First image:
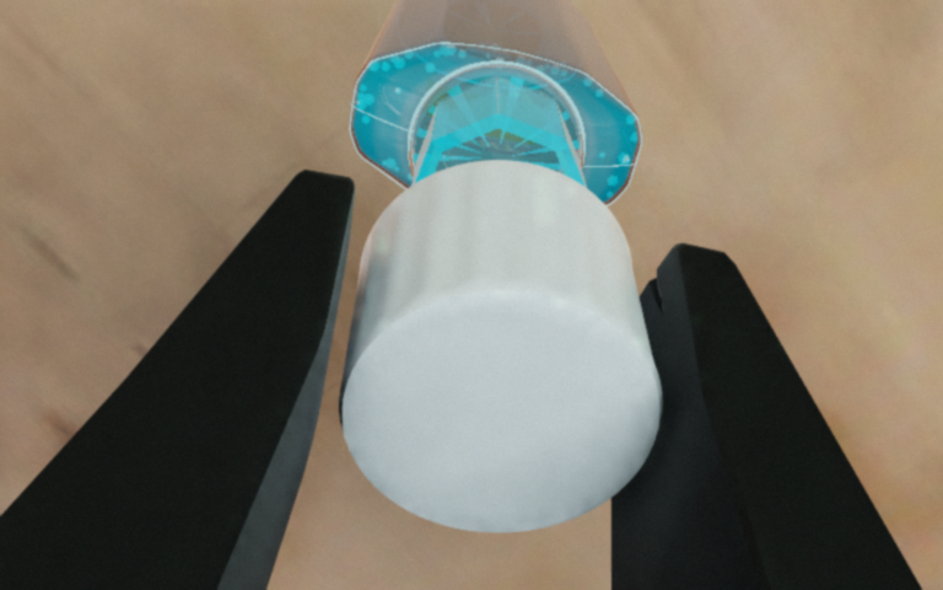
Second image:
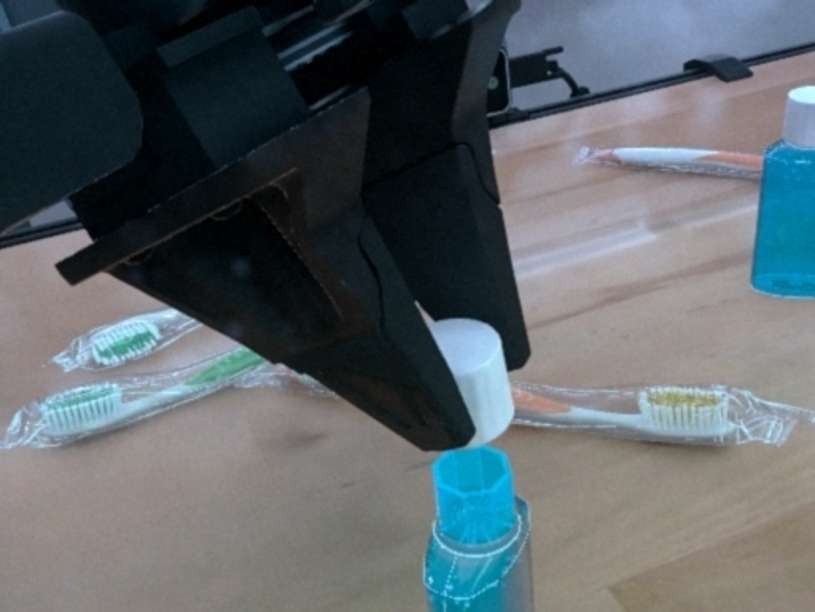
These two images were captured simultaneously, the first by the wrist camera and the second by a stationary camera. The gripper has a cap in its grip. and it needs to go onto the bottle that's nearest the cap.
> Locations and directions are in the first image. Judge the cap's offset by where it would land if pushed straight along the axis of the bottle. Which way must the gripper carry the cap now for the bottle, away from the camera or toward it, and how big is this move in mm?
Toward the camera, 1.6 mm.
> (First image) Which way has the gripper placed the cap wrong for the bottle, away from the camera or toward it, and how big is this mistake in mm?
Away from the camera, 1.6 mm.
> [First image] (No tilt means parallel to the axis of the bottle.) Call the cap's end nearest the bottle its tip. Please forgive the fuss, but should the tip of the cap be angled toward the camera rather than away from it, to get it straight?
No
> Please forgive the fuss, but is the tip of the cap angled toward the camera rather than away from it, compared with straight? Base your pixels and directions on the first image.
Yes
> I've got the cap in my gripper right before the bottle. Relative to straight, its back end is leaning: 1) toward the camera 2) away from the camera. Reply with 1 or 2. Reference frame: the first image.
2
